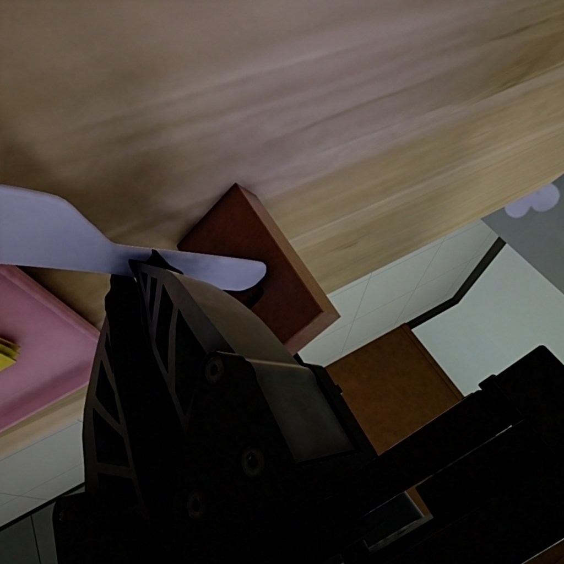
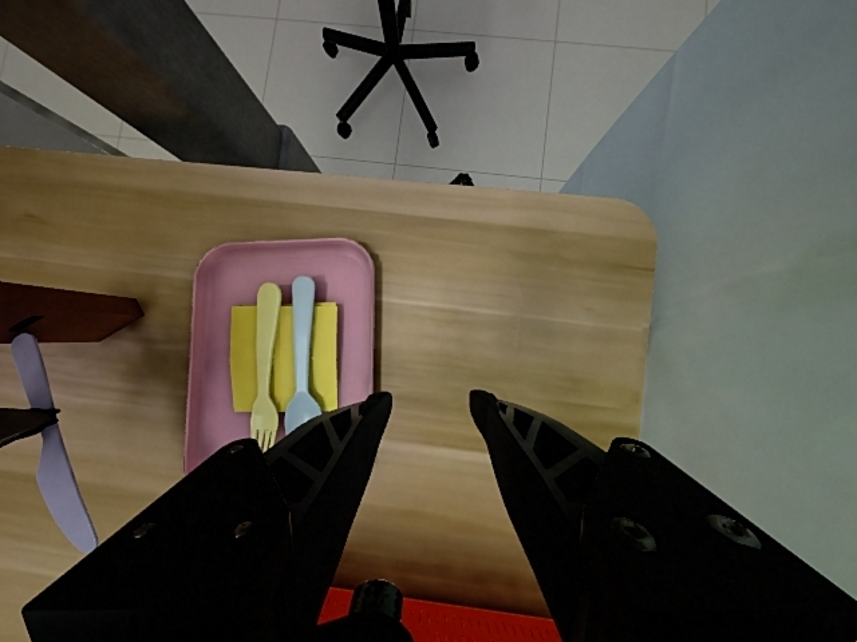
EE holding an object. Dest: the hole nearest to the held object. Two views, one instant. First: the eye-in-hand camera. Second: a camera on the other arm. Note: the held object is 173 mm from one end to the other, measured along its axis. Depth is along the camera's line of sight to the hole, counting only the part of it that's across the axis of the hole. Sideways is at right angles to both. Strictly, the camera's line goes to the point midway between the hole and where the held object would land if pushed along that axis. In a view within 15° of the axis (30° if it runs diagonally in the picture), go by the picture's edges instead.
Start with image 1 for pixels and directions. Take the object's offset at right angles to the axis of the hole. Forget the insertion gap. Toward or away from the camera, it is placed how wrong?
Too much toward the camera
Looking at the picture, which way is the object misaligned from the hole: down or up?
Up
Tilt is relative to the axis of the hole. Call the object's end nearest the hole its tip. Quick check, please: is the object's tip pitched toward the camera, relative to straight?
No
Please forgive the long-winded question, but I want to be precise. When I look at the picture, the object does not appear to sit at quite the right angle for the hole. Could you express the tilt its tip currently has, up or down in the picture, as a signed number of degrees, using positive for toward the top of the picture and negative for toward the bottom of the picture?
+5°
